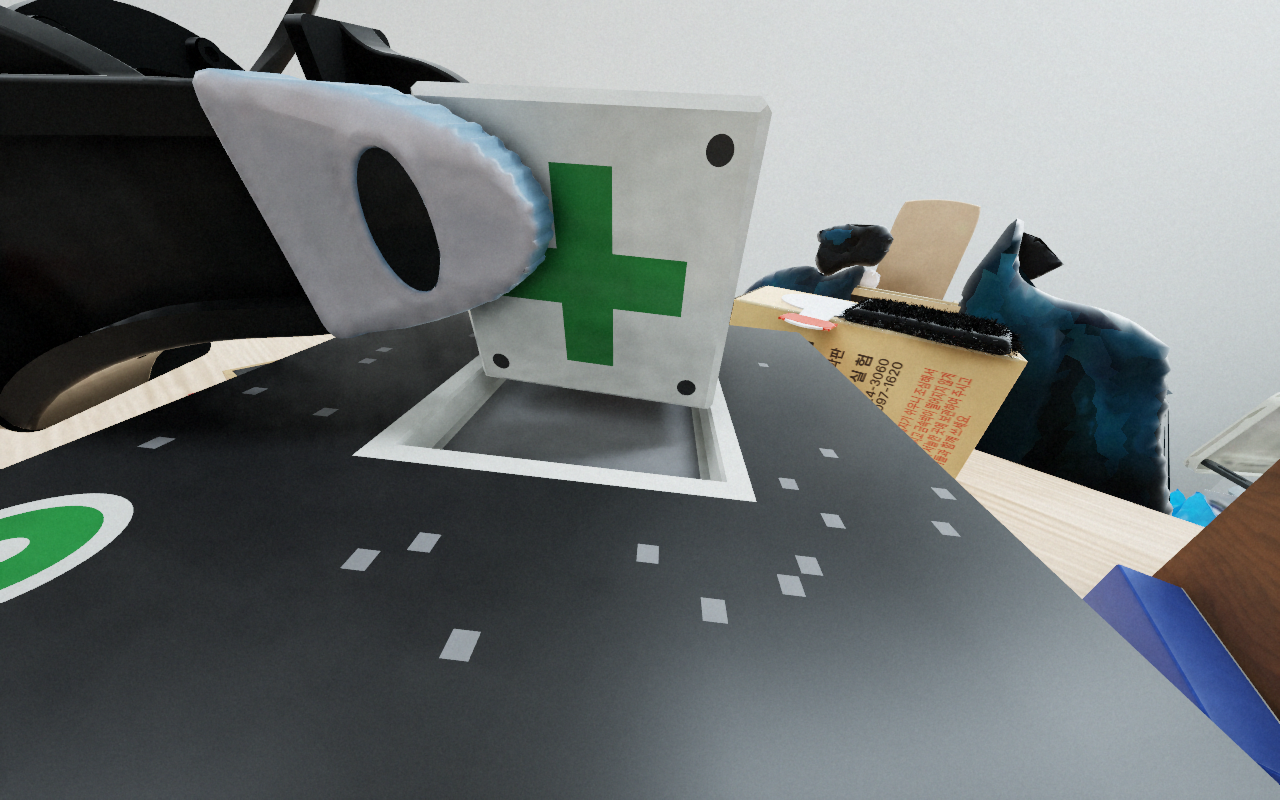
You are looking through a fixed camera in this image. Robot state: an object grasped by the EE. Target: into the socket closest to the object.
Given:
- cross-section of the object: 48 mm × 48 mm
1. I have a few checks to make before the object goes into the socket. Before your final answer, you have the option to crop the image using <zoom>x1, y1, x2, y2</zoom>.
<zoom>230, 60, 810, 640</zoom>
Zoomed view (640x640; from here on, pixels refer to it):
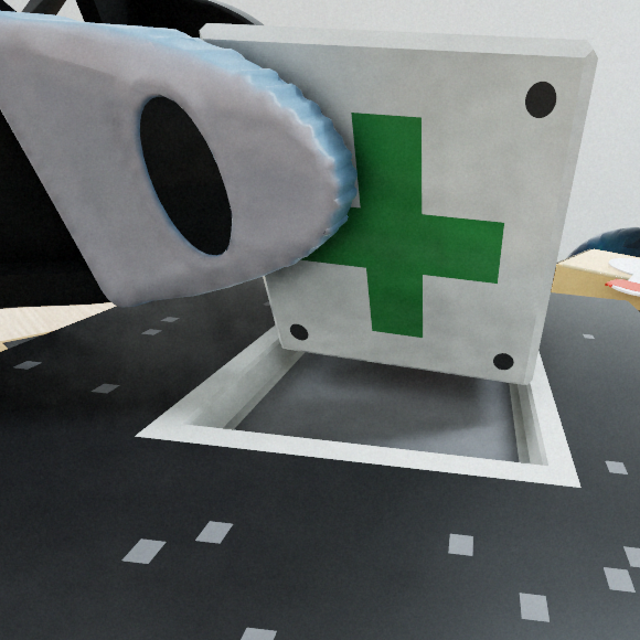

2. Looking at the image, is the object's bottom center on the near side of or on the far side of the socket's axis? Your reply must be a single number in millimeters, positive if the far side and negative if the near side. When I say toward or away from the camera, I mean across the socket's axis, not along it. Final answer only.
+19.3

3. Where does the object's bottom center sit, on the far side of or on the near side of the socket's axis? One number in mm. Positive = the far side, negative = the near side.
+19.3

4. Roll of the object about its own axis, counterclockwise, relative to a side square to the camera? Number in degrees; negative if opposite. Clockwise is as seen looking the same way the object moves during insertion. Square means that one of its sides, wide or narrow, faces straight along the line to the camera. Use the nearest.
-13

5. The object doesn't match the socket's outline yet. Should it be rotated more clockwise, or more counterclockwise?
It should be rotated more counterclockwise.

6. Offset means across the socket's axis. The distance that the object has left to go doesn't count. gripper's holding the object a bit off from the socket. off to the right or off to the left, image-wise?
to the right

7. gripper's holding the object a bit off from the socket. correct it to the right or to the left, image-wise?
to the left

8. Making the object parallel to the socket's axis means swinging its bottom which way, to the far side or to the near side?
Near side

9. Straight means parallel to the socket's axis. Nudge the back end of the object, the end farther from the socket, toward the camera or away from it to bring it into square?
Away from it

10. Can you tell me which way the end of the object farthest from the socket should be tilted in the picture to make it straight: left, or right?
Right

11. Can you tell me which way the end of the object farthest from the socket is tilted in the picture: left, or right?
Left
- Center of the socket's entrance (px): [397, 364]
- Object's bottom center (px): [429, 308]
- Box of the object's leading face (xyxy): [277, 256, 538, 391]
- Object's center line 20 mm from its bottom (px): [430, 219]
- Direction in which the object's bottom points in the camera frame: [-0.04, 0.78, 0.62]
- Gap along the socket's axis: 5.0 mm
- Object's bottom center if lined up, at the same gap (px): [397, 340]
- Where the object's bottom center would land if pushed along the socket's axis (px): [428, 329]
